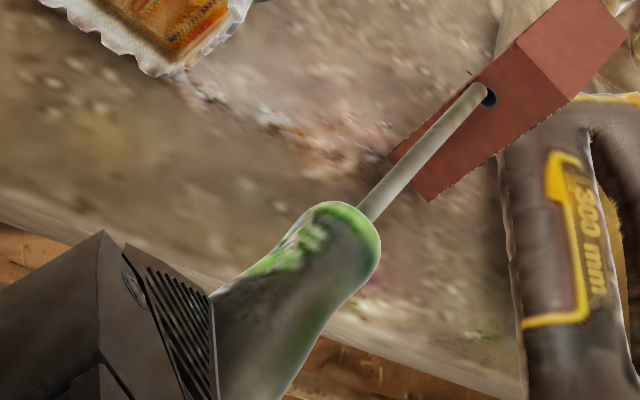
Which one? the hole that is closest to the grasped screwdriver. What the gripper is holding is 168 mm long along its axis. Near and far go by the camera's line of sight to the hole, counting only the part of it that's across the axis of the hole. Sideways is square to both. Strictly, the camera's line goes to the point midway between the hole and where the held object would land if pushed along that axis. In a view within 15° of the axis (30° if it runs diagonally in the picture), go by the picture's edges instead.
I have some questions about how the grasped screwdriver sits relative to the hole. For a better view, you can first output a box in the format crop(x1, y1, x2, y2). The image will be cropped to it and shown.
crop(410, 50, 510, 150)
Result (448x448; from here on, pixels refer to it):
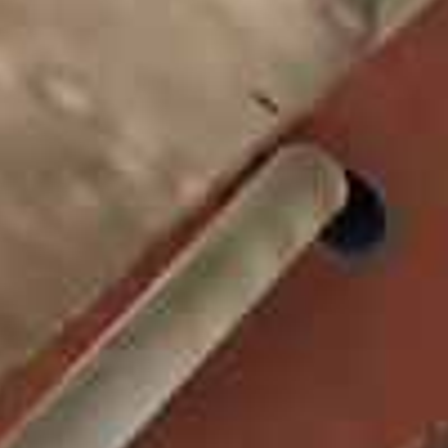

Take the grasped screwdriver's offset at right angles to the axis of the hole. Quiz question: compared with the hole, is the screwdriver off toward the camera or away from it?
Toward it

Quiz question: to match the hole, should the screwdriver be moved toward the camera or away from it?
Away from it

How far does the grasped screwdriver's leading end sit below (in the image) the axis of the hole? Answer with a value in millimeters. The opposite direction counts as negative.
-3.0

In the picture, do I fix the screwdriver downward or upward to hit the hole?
Fix it downward in the picture.

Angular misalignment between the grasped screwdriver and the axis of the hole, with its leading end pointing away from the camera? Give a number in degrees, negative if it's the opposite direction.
1

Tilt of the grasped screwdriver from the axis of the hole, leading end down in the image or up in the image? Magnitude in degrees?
Up, 1 degree
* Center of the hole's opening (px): [341, 210]
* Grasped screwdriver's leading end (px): [313, 175]
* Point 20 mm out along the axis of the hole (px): [190, 359]
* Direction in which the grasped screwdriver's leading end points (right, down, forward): [0.60, -0.56, 0.58]
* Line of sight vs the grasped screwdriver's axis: 40 degrees
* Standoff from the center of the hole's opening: 1.7 mm
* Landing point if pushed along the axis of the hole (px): [326, 163]
